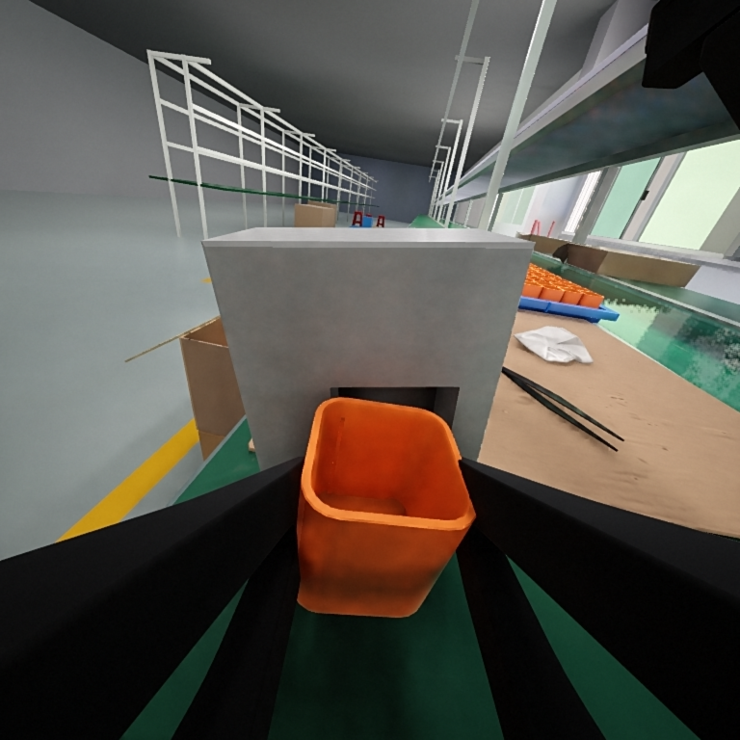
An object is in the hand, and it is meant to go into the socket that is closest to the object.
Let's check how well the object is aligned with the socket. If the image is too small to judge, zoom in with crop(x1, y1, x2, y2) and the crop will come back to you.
crop(210, 330, 490, 610)
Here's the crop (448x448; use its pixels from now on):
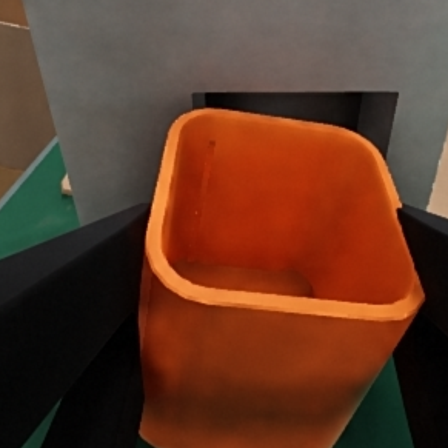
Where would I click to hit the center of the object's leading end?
(255, 195)
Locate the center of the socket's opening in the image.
(290, 177)
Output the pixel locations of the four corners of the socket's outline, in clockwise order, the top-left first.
(191, 92), (399, 91), (370, 245), (202, 247)
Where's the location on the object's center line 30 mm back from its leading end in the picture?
(261, 380)
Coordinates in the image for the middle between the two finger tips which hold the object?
(271, 243)
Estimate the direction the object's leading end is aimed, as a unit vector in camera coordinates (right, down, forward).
[-0.02, -0.49, 0.87]
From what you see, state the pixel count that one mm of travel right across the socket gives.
5.6
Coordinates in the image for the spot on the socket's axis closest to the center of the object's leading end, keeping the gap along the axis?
(291, 186)
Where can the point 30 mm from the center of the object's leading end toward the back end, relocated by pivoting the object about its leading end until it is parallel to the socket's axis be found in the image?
(260, 381)
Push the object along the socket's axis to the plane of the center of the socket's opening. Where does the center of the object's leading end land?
(255, 185)
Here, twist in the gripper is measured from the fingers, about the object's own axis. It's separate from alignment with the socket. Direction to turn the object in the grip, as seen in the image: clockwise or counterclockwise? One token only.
counterclockwise
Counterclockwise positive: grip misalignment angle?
-11°
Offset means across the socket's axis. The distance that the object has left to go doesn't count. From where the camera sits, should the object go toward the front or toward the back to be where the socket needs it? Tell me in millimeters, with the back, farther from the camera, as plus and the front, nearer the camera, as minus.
-1.4 mm
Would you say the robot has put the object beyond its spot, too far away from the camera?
Yes
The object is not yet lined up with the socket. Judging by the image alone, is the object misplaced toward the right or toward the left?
Toward the left
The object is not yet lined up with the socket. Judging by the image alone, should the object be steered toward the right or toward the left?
Toward the right
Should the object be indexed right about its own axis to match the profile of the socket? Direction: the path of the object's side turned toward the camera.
no
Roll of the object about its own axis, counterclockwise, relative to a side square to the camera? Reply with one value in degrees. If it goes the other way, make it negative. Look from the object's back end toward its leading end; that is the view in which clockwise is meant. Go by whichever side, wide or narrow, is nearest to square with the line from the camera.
-13
